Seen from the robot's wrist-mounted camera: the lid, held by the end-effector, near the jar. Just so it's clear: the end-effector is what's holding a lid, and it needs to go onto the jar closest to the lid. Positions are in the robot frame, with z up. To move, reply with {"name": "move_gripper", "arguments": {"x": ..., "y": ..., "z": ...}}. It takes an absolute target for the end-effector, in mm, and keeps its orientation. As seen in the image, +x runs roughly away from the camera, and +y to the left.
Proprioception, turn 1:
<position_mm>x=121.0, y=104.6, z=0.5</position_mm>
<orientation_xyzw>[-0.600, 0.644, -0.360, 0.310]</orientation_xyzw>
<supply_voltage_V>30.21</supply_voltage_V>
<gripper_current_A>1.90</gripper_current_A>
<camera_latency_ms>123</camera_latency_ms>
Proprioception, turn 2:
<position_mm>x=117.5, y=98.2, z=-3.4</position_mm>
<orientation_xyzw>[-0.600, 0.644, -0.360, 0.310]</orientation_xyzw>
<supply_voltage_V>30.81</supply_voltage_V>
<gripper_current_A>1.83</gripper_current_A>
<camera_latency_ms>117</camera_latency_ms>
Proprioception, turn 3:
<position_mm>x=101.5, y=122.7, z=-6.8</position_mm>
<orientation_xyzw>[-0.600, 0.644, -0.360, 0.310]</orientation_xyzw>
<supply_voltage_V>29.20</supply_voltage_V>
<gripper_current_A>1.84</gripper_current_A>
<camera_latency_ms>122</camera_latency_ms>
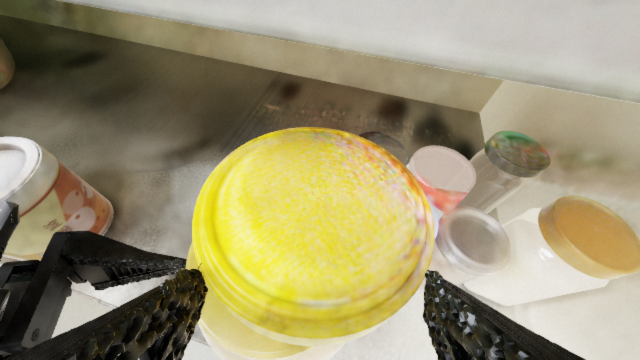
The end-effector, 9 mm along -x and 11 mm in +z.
{"name": "move_gripper", "arguments": {"x": 92.5, "y": 122.7, "z": 4.2}}

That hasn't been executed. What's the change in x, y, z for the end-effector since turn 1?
x=-19.5, y=18.1, z=-7.3
